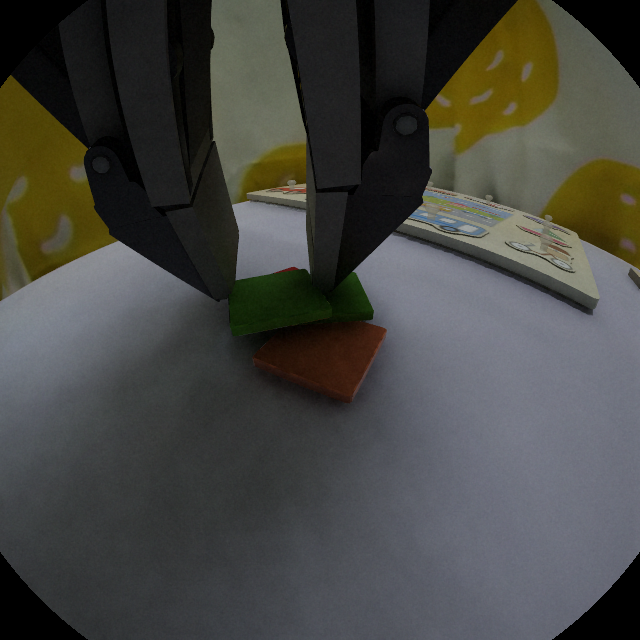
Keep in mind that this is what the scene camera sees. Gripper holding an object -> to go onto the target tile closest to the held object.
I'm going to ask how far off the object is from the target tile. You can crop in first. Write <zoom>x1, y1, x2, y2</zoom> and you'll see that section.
<zoom>80, 150, 410, 480</zoom>
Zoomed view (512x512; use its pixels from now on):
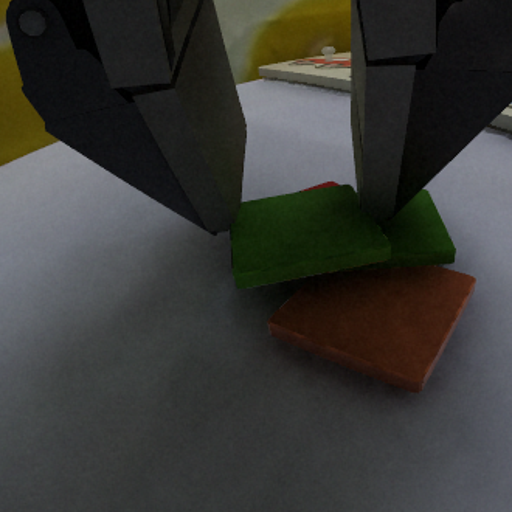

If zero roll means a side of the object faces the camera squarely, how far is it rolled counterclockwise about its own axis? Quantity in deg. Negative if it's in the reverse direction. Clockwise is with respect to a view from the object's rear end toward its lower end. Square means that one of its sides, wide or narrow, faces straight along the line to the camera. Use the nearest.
+6

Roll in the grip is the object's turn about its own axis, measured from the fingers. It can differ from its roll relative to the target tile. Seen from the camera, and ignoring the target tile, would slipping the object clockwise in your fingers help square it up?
Yes

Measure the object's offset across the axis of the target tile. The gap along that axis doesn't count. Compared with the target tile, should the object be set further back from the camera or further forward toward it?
Further back

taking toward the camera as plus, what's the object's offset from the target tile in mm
+5.2 mm

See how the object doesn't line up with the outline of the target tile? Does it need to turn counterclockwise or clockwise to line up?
clockwise

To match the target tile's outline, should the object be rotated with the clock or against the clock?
with

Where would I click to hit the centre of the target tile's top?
[376, 218]

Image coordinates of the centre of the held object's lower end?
[302, 235]

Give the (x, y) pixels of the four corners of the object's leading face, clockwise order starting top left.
[231, 216], [351, 195], [392, 260], [236, 291]

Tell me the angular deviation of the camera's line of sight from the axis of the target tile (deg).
61°

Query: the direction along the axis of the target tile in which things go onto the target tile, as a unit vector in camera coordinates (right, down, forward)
[0.02, 0.82, 0.57]

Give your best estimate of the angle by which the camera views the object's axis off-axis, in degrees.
59°

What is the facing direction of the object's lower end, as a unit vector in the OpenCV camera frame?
[0.02, 0.82, 0.58]

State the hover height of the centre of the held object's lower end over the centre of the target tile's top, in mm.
0.3 mm

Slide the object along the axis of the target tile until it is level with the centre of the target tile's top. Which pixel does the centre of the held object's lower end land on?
[302, 237]
